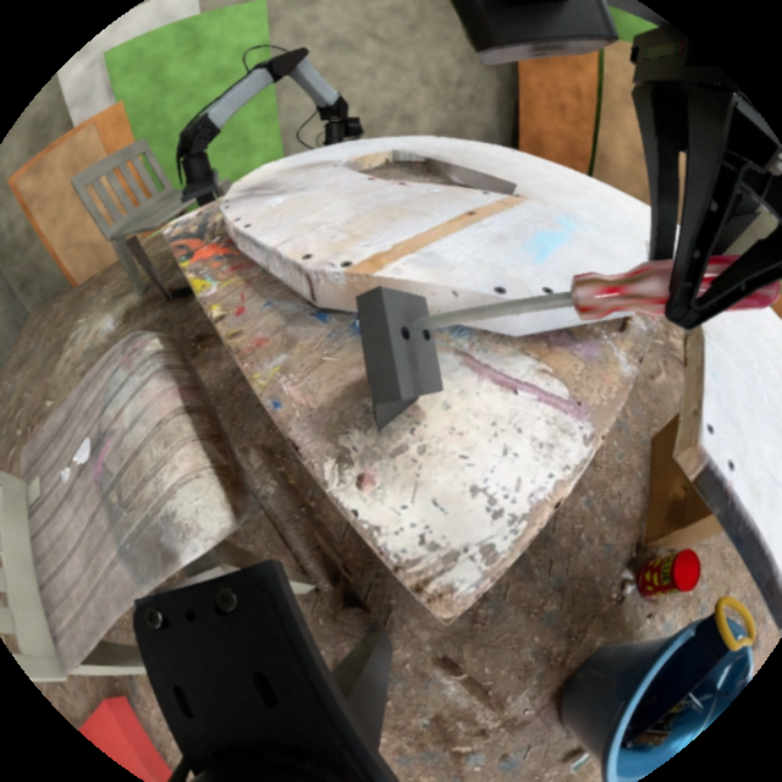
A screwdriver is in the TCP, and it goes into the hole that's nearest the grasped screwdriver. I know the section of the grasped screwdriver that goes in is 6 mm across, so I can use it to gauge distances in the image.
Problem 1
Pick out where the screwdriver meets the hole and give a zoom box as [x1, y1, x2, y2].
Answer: [350, 260, 480, 390]
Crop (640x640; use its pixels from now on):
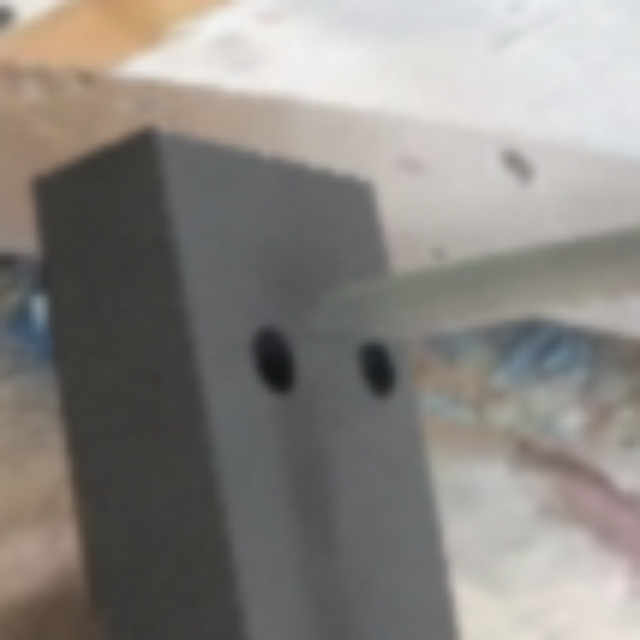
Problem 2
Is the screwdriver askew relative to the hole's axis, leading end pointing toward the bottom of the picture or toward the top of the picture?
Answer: up
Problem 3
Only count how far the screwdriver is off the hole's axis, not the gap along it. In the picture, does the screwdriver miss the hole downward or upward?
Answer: It misses upward in the picture.
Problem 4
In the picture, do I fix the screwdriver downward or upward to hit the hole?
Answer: Fix it downward in the picture.
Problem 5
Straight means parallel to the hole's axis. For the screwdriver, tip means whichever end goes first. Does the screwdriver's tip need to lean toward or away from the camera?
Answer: It needs to lean away from the camera.
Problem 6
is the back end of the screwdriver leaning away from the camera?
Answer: yes
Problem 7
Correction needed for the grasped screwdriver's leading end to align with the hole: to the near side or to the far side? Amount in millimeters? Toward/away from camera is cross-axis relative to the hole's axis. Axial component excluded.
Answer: near side, 3 mm
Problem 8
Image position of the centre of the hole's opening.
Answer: (274, 360)
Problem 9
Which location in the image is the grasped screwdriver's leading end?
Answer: (304, 325)
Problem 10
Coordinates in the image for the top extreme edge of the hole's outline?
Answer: (263, 326)
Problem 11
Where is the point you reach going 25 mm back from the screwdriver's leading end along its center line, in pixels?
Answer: (554, 277)
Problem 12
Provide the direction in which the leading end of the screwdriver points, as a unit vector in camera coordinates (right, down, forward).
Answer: [-0.84, 0.08, 0.53]
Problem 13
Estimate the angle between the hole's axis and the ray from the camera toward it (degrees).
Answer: 57°
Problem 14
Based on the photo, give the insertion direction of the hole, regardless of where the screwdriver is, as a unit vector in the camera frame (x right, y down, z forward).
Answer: [-0.77, 0.14, 0.62]
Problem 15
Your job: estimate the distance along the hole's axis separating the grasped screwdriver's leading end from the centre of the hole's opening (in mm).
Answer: 3 mm
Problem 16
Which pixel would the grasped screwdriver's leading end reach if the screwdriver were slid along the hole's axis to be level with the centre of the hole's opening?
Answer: (282, 333)
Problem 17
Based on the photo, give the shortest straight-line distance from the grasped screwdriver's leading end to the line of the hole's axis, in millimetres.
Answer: 4 mm
